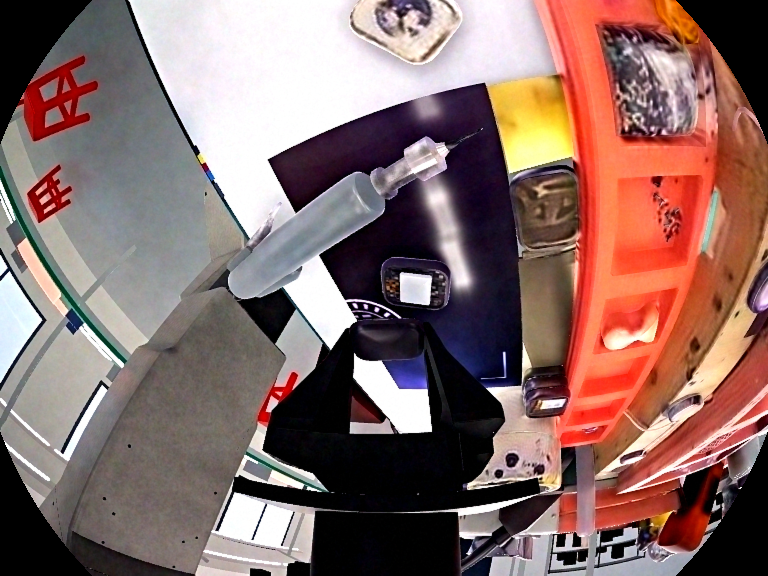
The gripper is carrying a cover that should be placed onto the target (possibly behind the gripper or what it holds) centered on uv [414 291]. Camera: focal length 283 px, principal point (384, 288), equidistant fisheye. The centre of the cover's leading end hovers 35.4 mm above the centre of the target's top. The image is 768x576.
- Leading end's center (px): (387, 339)
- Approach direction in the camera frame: [0.24, -0.66, 0.71]
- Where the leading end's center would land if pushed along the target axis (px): (400, 297)
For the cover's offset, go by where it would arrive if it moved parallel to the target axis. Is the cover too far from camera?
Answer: Yes
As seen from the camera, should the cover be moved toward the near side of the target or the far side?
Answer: near
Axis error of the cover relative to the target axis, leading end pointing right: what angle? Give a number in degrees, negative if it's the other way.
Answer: -13
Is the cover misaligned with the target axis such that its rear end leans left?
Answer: No
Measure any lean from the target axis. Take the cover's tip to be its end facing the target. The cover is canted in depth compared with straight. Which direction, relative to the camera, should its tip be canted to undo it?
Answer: Toward the camera
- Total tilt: 13°
